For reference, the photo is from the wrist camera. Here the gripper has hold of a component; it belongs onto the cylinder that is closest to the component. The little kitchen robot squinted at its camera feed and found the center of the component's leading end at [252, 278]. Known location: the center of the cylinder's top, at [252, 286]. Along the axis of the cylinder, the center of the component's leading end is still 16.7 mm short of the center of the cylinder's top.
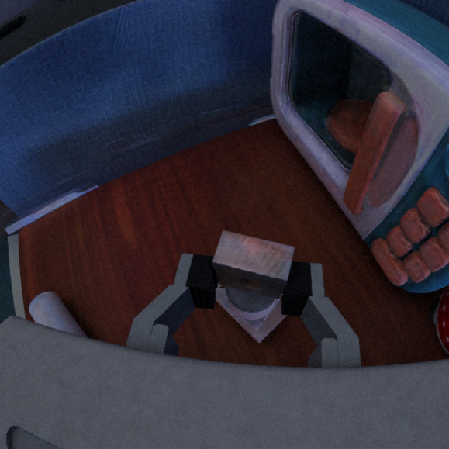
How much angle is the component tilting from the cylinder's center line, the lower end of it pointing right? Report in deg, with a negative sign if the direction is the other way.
-1

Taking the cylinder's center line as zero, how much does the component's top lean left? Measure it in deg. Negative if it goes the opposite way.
-1
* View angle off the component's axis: 18°
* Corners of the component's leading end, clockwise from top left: [227, 257], [285, 271], [279, 300], [218, 284]
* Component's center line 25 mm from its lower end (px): [253, 258]

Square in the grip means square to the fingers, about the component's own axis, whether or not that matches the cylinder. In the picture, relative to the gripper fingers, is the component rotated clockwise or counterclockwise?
It's rotated clockwise.
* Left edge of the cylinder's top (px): [224, 286]
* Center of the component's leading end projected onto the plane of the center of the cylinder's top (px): [252, 286]

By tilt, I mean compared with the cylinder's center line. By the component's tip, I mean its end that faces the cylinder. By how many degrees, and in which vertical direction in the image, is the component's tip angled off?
2° down

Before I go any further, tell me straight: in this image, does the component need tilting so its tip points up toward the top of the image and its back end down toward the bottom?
Yes
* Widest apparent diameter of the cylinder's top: 55 px
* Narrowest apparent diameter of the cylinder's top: 52 px
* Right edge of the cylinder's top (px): [279, 285]
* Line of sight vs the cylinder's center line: 14°
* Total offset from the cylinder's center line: 0 mm
